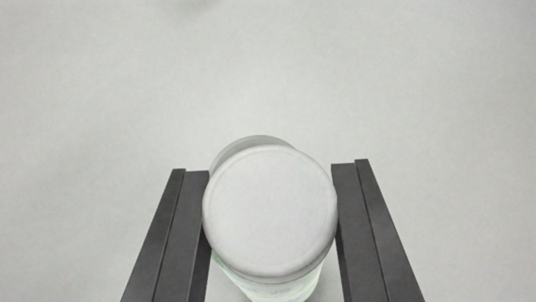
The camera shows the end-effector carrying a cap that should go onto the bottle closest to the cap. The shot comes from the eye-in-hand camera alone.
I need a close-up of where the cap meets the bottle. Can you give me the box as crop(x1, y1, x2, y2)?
crop(150, 2, 450, 302)
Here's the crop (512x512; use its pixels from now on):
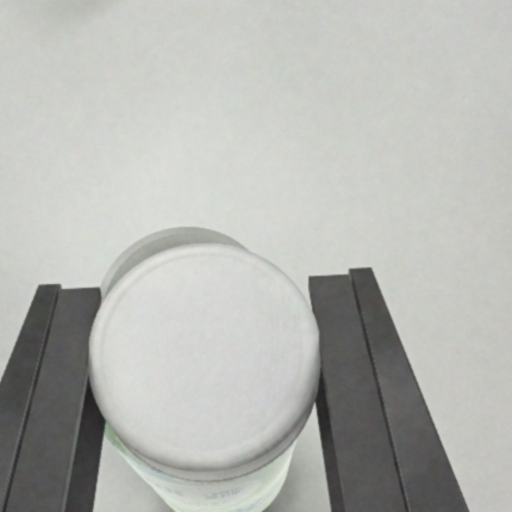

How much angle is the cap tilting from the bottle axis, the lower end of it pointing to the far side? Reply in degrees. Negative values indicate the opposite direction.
+1

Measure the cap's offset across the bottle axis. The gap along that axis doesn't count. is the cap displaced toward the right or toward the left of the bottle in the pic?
toward the right

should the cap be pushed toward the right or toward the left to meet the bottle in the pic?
toward the left

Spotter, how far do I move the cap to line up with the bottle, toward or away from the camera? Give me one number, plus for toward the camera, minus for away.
-12.9 mm

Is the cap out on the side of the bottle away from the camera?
No

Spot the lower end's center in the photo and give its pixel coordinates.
(207, 367)

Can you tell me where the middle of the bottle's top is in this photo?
(184, 308)

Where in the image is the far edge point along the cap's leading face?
(185, 267)

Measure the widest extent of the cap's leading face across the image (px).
221 px

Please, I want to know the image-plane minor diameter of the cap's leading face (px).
216 px

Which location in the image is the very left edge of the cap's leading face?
(99, 392)

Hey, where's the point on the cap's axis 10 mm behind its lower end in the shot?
(204, 353)

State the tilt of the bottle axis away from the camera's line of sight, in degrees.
20°

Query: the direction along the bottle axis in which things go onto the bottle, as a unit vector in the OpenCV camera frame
[0.06, 0.40, 0.92]

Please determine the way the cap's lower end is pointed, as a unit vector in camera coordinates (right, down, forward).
[0.07, 0.39, 0.92]

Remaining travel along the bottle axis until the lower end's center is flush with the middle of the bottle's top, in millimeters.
1.6 mm

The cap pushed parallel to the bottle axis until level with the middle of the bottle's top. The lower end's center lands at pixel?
(208, 370)
